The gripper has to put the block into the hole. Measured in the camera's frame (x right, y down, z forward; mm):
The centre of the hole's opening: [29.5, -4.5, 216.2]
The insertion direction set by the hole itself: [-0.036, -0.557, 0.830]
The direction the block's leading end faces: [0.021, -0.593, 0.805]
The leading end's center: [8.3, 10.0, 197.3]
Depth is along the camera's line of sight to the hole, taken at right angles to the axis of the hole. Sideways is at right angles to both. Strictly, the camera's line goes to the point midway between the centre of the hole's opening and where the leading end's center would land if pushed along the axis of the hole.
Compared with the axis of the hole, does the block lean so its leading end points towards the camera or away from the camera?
towards

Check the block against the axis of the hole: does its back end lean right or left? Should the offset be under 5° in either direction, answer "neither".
neither

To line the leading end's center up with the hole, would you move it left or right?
right
